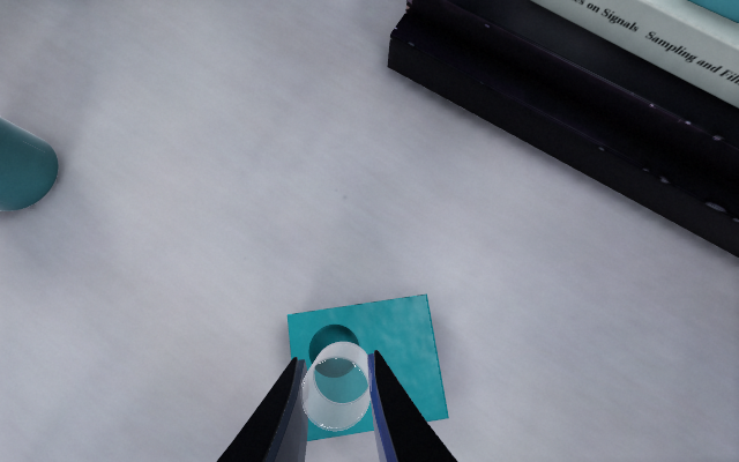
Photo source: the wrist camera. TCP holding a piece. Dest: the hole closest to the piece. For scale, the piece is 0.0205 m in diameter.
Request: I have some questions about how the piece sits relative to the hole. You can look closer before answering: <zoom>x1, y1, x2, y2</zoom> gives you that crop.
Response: <zoom>280, 300, 430, 450</zoom>
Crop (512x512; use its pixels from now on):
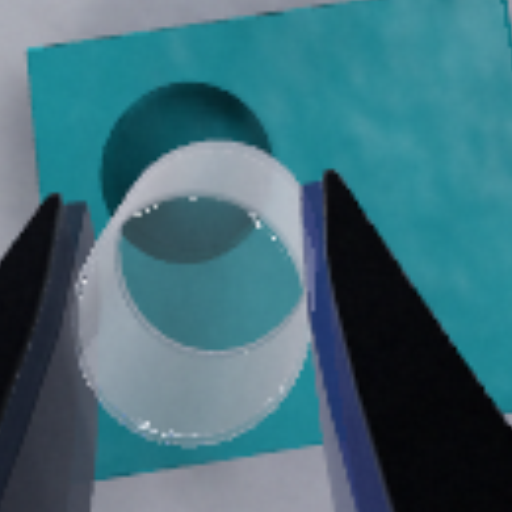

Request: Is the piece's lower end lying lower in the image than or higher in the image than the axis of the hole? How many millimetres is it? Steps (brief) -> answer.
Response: Leading end at (216, 247), hole at (187, 171)
Gap along the axis ≈ 30.8 mm
Pushed straight in, it lands at (231, 204)
Its miss has a component of 32.7 px down in the image
Scale that way ≈ 8.41 px/mm
Offset = 32.7 / 8.41 = 3.9 mm
Answer: Lower, 3.9 mm

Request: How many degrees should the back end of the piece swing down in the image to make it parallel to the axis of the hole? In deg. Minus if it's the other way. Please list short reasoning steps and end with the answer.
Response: Leading end at (216, 247)
20 mm back along its center line: (197, 301)
If it were straight, that would be at (201, 289)
The difference has a component of 12.1 px down in the image
At about 12.83 px/mm, that's 12.1 / 12.83 = 0.9 mm
Its back end leans asin(0.9 / 20) = 3° that way, so its leading end points up in the image
Answer: -3
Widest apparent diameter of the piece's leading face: 217 px
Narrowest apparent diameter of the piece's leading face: 204 px
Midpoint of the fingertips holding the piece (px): (202, 228)
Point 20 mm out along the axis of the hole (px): (171, 192)
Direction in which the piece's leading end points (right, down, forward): [0.00, 0.17, 0.99]
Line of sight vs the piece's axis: 13°
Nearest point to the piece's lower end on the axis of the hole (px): (161, 206)
